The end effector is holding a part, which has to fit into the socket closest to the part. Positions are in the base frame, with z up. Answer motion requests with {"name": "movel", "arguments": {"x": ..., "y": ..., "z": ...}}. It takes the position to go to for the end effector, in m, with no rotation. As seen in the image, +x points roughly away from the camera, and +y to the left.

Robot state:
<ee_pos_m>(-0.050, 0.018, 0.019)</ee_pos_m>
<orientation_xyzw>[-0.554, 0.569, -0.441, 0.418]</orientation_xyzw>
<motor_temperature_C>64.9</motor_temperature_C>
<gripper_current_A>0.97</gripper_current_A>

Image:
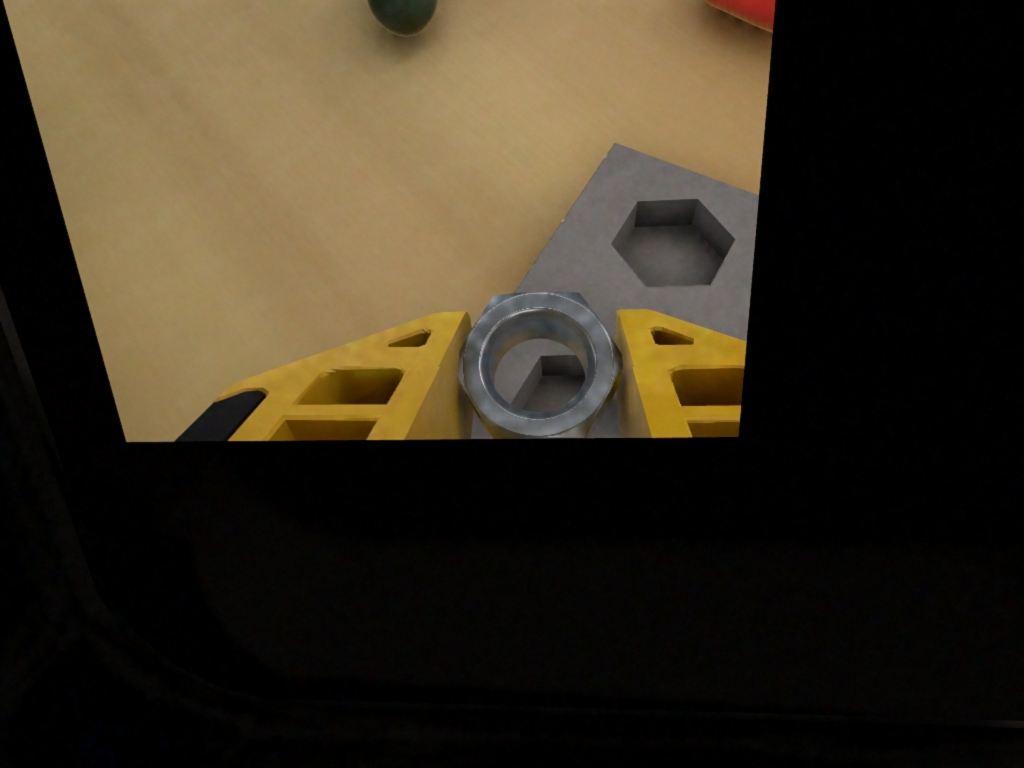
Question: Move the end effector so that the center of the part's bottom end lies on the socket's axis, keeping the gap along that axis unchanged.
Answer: {"name": "movel", "arguments": {"x": -0.041, "y": 0.012, "z": 0.019}}
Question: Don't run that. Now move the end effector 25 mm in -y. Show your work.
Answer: Now at (-0.050, 0.018, 0.019)
Move by (0.000, -0.025, 0.000)
x: -0.050 + 0.000 = -0.050
y: 0.018 - 0.025 = -0.007
z: 0.019 + 0.000 = 0.019
Answer: {"name": "movel", "arguments": {"x": -0.050, "y": -0.007, "z": 0.019}}
